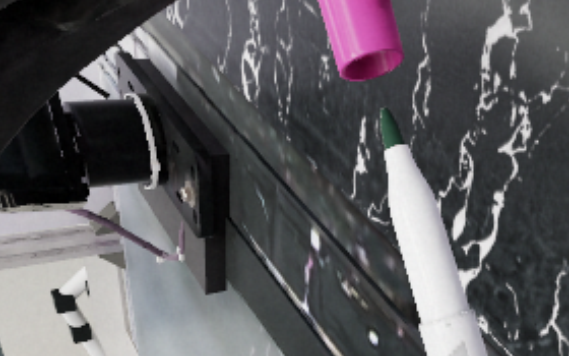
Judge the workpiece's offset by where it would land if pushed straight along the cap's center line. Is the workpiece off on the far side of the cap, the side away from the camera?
Yes
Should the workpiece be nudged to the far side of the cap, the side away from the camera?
No
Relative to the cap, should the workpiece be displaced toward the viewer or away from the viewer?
Toward the viewer
